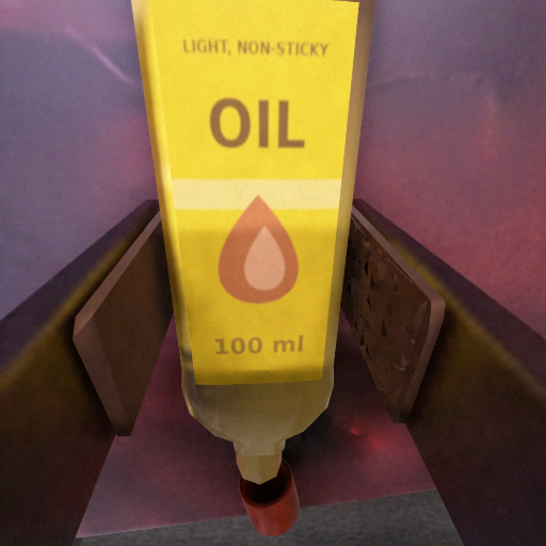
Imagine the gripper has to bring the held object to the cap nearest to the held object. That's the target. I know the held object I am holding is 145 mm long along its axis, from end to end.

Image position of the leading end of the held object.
(259,461)
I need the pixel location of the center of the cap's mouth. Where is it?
(264,478)
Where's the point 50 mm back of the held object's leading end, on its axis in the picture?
(258,346)
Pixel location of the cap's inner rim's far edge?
(258,458)
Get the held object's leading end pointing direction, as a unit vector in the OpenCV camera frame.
[-0.01, 0.91, 0.42]
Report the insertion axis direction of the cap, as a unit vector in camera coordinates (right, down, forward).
[0.19, 0.89, 0.41]
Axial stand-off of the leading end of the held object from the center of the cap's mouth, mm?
12 mm
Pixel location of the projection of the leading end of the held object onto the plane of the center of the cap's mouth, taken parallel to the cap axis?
(266,482)
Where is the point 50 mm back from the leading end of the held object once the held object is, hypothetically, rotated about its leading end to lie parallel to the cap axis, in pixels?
(222,349)
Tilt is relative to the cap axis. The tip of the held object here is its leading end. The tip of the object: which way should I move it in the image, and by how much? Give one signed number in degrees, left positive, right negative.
-11°
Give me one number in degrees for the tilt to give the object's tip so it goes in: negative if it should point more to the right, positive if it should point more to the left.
-11°
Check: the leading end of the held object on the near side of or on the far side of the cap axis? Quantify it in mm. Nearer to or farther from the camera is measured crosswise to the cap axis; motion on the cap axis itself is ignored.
near side, 2 mm
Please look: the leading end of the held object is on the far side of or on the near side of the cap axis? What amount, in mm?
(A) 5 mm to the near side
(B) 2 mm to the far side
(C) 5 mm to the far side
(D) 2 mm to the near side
D
